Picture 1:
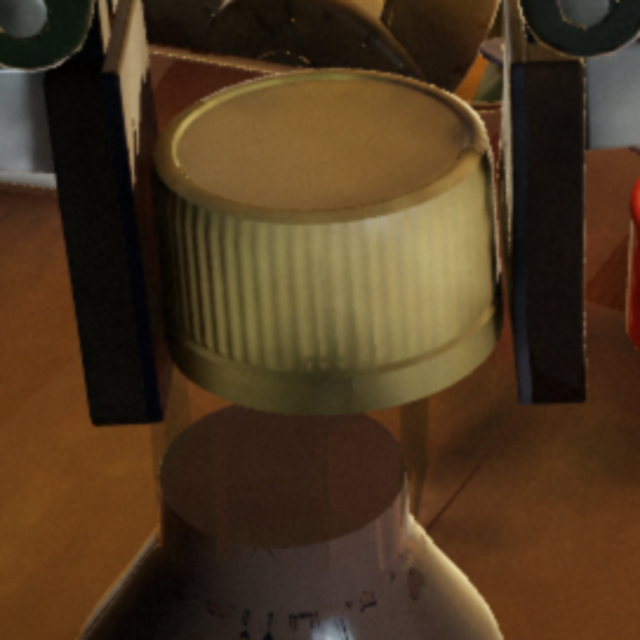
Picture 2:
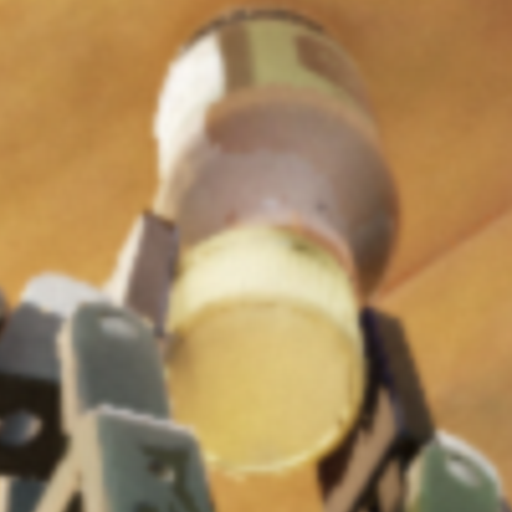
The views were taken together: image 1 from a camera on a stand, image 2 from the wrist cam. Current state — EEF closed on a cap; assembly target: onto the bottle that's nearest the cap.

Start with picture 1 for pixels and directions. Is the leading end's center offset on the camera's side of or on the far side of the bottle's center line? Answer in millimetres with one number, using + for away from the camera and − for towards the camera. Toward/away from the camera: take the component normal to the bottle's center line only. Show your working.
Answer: Picture 1: leading end at (335, 323), bottle at (288, 354)
Picture 2: leading end at (256, 320), bottle at (285, 316)
Let g be the gap along the axis, d the offset away from picture 1's camera, and s the offset to the right in picture 1
s ≈ 4.6 mm
In picture 1 it looks 2.9 mm out along the axis: 0.81 g + 0.58 d - 0.01 s = 2.9
In picture 2 it looks 0.3 mm out along the axis: 0.39 g + 0.81 d - 0.44 s = 0.3
Solving: g = 2.4 mm, d = 1.7 mm
Final answer: 1.7
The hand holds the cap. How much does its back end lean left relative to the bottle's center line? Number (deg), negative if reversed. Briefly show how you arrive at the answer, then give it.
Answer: Leading end at (335, 323)
20 mm back along its center line: (322, 142)
If it were straight, that would be at (332, 149)
The difference has a component of 10.0 px left
At about 10.7 px/mm, that's 10.0 / 10.7 = 0.9 mm
Its back end leans asin(0.9 / 20) = 3° that way, so its leading end points right
Final answer: 3
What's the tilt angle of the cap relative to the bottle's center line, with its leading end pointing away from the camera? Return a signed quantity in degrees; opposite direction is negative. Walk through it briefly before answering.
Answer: Leading end at (335, 323)
20 mm back along its center line: (322, 142)
If it were straight, that would be at (332, 149)
The difference has a component of 7.3 px away from the camera
At about 5.5 px/mm, that's 7.3 / 5.5 = 1.3 mm
Its back end leans asin(1.3 / 20) = 4° that way, so its leading end points towards the camera
Final answer: -4
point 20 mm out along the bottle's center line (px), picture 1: (284, 181)
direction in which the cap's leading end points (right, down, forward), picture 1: [-0.01, 0.85, 0.53]
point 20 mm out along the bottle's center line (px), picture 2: (290, 369)
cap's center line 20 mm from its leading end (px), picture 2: (259, 384)
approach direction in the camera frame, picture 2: [0.00, -0.24, 0.97]
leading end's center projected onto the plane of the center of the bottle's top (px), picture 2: (256, 315)
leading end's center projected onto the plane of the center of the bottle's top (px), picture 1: (335, 342)
